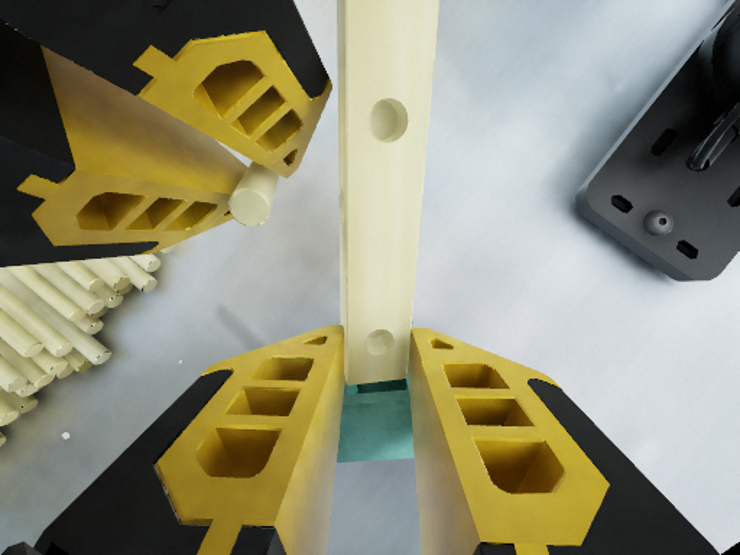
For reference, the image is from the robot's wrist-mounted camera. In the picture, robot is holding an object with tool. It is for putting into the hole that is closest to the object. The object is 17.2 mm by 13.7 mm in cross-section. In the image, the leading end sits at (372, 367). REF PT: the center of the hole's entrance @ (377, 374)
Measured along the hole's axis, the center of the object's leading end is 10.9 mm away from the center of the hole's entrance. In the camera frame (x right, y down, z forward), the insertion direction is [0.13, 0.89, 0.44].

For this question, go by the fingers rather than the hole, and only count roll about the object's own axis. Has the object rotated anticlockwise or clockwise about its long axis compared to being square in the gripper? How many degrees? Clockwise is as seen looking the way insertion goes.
13 deg anticlockwise

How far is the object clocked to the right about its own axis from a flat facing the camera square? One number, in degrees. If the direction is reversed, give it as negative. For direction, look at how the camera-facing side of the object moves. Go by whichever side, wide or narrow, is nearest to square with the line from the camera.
13

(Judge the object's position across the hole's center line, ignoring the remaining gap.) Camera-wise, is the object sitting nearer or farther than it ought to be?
nearer

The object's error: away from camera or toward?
Toward the camera.

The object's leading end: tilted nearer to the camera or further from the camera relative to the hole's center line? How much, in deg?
1 deg nearer

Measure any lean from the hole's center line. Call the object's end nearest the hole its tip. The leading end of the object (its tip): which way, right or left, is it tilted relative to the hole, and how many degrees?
Left, 9°

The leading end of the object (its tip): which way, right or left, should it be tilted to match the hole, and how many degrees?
Right, 9°

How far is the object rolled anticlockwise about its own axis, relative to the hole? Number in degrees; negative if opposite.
13

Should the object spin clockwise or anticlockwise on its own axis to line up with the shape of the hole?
clockwise
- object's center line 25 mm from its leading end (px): (375, 291)
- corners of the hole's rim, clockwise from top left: (350, 361), (404, 357), (407, 389), (347, 394)
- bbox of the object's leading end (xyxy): [340, 350, 407, 386]
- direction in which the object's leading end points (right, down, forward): [-0.02, 0.91, 0.41]
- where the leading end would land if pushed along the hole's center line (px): (377, 394)
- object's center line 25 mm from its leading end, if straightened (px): (360, 293)
